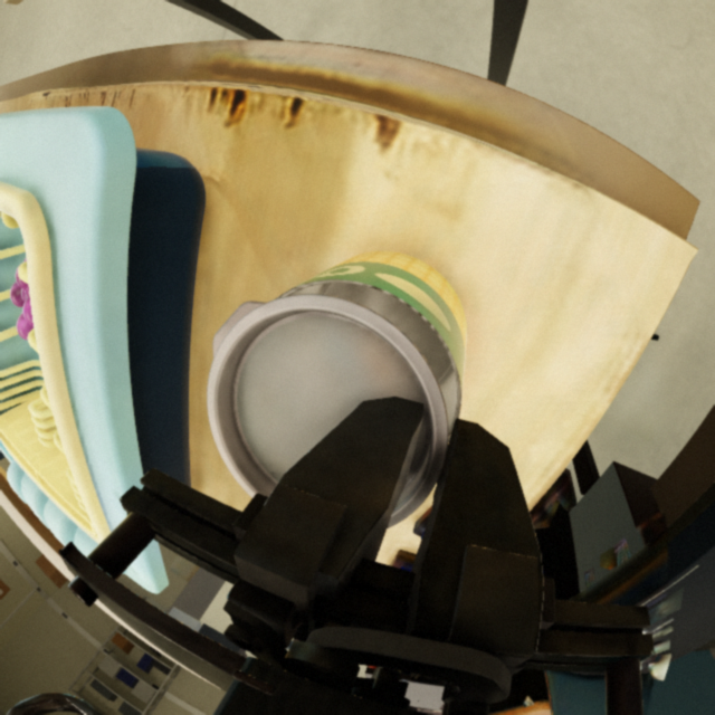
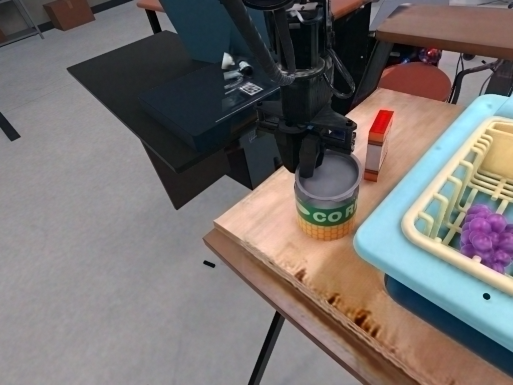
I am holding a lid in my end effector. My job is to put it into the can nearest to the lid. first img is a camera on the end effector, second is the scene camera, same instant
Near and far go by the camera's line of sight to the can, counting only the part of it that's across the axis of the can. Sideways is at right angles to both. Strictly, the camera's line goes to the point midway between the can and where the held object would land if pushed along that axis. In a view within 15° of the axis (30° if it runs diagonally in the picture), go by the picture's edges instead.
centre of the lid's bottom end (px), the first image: (325, 418)
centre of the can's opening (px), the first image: (345, 391)
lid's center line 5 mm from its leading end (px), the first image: (318, 425)
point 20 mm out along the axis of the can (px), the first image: (319, 431)
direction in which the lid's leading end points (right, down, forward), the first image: [0.29, -0.23, 0.93]
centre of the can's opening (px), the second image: (325, 186)
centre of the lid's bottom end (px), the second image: (328, 177)
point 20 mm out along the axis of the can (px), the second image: (325, 172)
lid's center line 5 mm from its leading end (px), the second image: (327, 174)
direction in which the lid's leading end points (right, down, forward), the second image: [0.24, 0.56, 0.79]
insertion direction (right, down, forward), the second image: [0.15, 0.70, 0.69]
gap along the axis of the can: 11.9 mm
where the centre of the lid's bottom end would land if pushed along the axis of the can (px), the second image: (328, 185)
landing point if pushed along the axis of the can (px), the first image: (340, 396)

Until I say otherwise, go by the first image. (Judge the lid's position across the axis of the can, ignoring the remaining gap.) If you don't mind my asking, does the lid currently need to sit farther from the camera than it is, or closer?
closer

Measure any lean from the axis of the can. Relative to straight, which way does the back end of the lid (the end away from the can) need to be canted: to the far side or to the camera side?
Far side

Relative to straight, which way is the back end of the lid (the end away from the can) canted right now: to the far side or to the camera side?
Camera side
